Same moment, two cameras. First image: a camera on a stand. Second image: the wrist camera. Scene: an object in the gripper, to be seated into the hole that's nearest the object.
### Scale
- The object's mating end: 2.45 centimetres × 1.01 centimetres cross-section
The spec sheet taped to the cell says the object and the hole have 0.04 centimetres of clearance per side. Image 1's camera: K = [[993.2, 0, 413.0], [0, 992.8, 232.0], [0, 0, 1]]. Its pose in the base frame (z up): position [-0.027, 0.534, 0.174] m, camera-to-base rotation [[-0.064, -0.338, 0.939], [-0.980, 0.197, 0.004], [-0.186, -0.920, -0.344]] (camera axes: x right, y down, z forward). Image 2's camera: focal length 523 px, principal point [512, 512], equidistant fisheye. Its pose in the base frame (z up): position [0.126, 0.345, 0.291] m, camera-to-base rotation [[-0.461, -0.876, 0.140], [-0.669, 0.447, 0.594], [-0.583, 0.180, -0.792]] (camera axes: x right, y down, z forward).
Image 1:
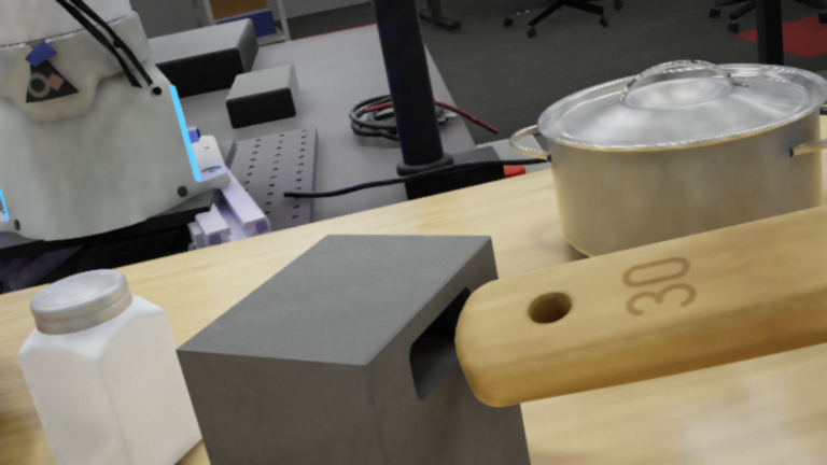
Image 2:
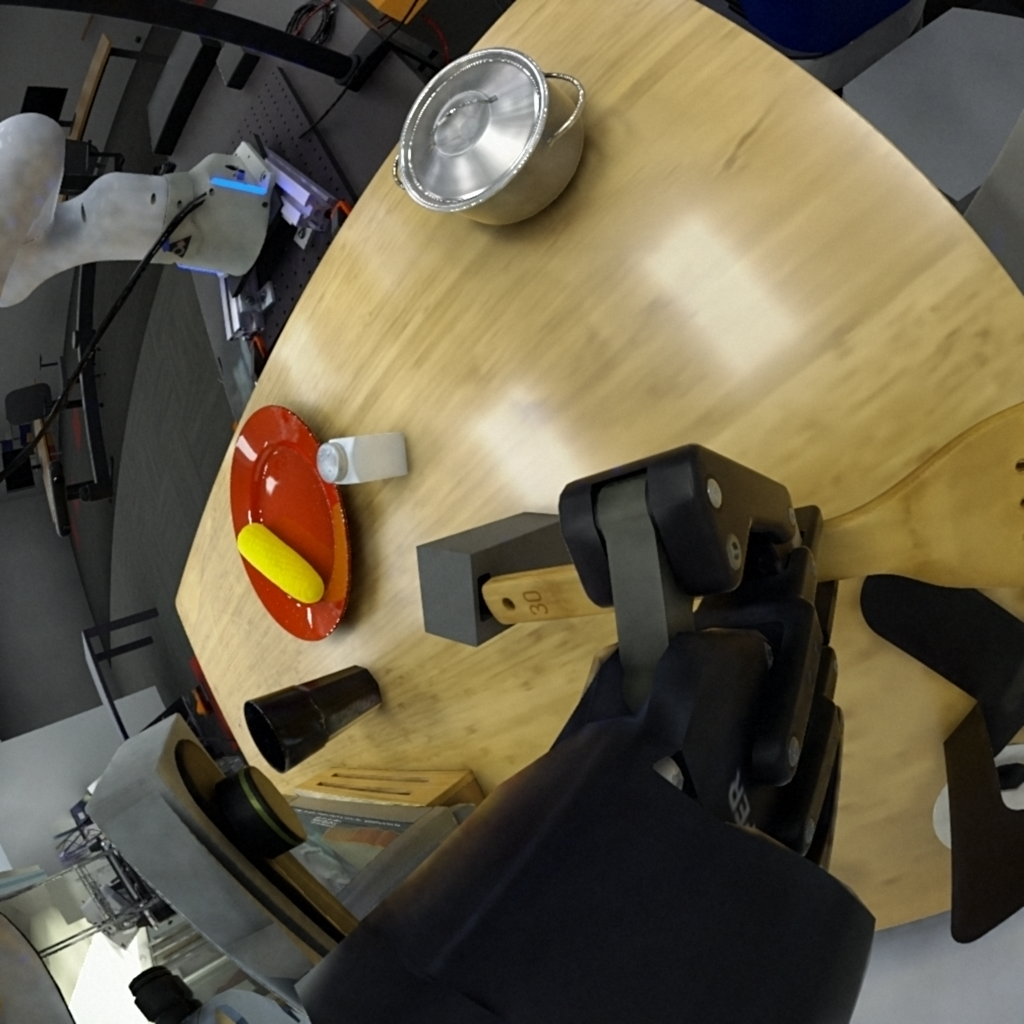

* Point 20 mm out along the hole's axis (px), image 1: [551, 348]
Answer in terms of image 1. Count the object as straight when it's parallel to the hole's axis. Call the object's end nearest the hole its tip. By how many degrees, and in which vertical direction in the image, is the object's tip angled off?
14° down
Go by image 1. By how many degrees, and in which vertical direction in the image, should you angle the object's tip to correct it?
14° up
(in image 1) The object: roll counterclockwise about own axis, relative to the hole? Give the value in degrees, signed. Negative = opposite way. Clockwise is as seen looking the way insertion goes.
15
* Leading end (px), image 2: [491, 601]
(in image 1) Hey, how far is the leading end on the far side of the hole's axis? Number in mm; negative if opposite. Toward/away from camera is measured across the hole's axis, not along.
-1
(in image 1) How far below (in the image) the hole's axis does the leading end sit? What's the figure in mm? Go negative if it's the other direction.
1
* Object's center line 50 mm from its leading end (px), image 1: [756, 291]
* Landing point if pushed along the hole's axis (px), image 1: [440, 347]
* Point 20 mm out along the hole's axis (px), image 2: [516, 604]
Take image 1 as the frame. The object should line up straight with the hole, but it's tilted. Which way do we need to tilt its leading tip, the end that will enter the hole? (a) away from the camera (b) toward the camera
a
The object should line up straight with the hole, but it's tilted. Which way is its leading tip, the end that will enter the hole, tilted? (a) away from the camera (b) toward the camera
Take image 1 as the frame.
b
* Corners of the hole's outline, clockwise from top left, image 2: [477, 577], [490, 571], [493, 616], [480, 623]
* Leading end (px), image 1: [460, 348]
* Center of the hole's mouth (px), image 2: [485, 597]
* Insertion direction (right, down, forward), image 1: [-0.87, -0.01, 0.49]
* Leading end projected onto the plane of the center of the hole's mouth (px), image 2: [485, 600]
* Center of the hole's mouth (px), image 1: [445, 341]
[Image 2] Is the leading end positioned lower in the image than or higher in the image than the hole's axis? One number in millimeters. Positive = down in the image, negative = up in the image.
2
